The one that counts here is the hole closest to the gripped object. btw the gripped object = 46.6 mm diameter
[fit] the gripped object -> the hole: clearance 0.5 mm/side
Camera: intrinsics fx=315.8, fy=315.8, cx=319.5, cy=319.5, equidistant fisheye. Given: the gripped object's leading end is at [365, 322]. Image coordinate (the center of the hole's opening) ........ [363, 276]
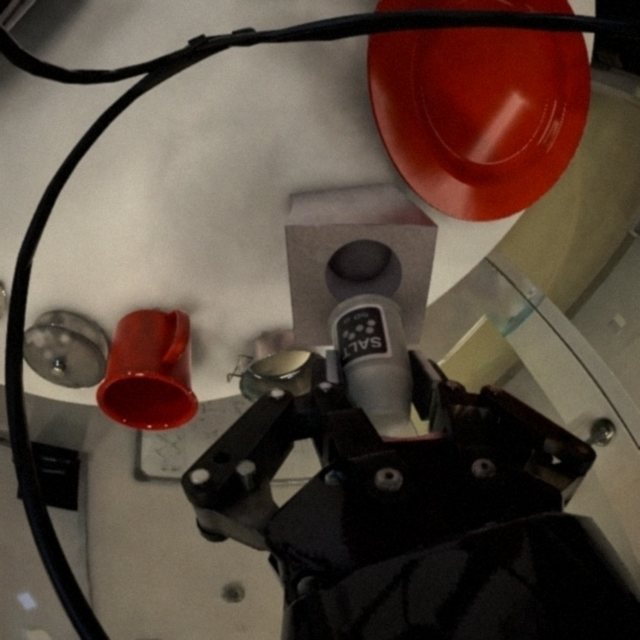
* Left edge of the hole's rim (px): [325, 283]
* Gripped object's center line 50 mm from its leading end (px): [376, 391]
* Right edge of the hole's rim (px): [401, 268]
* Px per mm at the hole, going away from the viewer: 1.5
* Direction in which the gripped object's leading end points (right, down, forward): [-0.01, -0.67, 0.74]
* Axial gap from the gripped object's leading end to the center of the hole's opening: 17 mm
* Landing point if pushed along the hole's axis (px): [363, 307]
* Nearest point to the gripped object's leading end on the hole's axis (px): [366, 289]
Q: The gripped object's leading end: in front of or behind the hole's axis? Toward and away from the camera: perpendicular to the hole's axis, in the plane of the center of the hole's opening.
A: Behind
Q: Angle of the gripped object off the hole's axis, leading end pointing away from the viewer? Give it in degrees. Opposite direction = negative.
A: -8
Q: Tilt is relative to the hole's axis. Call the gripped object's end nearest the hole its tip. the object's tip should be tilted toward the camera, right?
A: no
